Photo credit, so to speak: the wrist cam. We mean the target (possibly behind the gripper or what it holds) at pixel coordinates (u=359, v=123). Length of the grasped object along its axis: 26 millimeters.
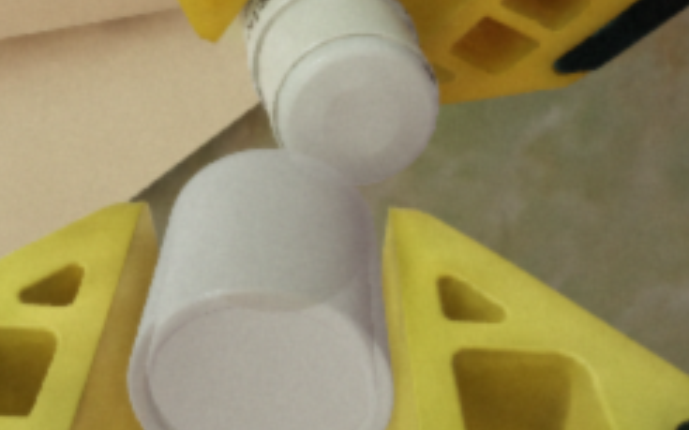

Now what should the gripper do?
Swing the grasped object's rear end 7° to the right and 2° away from the viewer, pivoting on its leading end. Move the grasped object 14.1 mm to the right and 7.9 mm toward the viewer. Then push it straight on.
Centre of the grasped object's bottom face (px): (271, 236)
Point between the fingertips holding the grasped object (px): (267, 237)
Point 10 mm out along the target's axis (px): (374, 163)
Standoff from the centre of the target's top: 8.3 mm
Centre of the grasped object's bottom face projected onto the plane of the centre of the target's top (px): (266, 199)
